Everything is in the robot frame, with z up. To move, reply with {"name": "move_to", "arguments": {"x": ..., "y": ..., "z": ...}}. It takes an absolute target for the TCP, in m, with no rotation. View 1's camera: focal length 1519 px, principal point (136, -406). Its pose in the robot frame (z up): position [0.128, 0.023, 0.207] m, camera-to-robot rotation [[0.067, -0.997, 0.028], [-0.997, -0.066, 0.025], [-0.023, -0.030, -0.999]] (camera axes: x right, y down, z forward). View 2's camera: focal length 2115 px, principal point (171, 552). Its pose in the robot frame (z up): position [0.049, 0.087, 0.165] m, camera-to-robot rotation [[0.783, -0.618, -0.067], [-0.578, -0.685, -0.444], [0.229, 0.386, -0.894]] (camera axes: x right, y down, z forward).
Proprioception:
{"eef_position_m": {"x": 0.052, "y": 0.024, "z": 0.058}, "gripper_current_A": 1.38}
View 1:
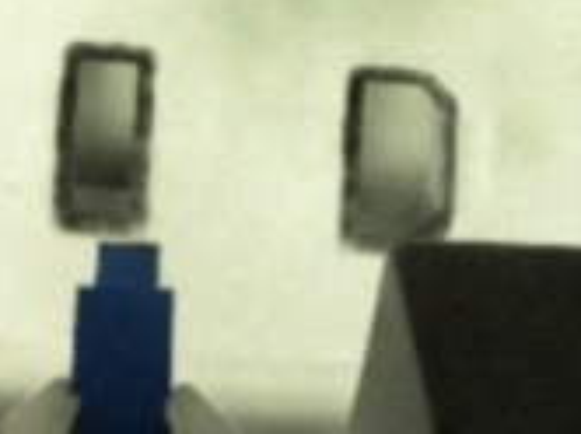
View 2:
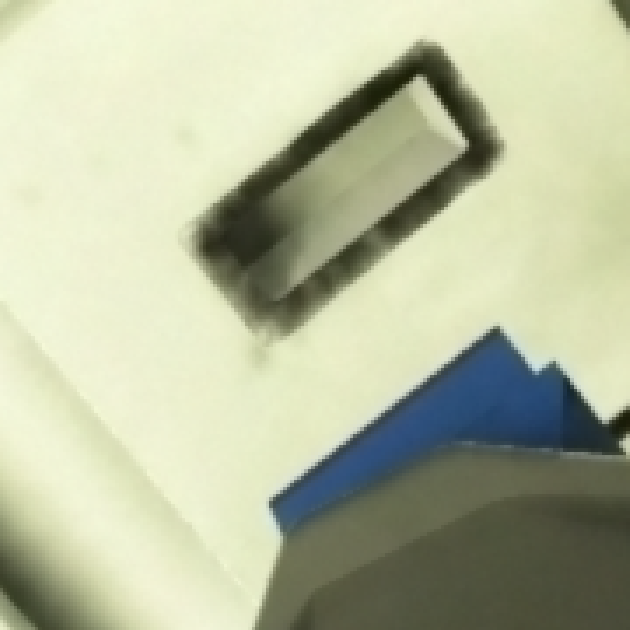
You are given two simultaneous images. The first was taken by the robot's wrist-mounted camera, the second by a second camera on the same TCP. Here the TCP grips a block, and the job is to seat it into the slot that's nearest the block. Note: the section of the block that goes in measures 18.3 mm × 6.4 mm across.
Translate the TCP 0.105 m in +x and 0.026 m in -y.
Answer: {"name": "move_to", "arguments": {"x": 0.157, "y": -0.002, "z": 0.058}}
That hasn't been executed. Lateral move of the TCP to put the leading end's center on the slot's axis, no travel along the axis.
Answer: {"name": "move_to", "arguments": {"x": 0.061, "y": 0.029, "z": 0.058}}
